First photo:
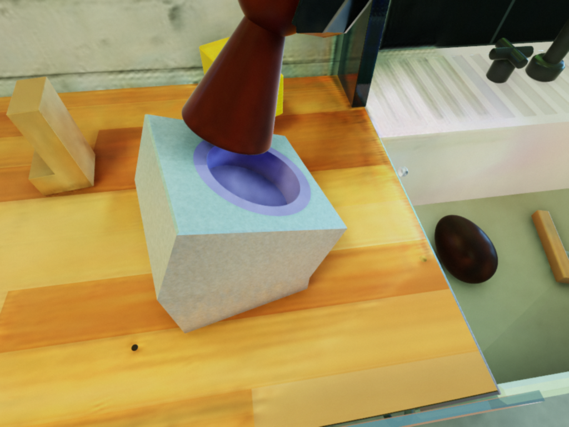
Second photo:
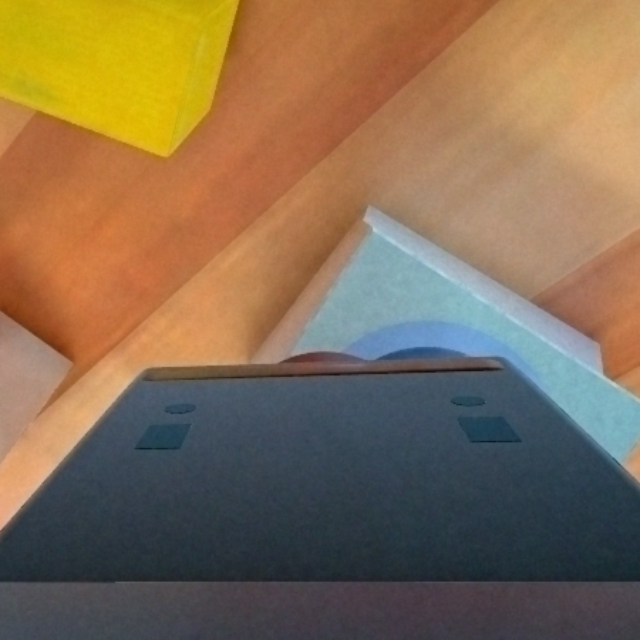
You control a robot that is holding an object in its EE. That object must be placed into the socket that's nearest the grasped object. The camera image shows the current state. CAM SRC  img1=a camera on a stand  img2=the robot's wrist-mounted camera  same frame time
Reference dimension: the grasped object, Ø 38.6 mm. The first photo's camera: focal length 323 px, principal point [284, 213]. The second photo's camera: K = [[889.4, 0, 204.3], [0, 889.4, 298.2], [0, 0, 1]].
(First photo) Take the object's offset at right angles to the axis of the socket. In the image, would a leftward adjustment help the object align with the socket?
No
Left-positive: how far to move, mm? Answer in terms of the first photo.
-17 mm
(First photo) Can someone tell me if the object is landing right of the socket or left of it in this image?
It's landing left of it.
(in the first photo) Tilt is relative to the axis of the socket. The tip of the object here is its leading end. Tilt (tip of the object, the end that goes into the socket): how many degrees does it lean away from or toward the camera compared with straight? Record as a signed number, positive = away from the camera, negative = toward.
-2°
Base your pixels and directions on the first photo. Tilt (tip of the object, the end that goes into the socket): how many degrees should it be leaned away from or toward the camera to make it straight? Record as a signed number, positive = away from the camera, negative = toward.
2°
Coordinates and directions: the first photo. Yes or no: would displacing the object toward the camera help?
Yes
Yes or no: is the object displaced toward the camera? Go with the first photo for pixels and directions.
No
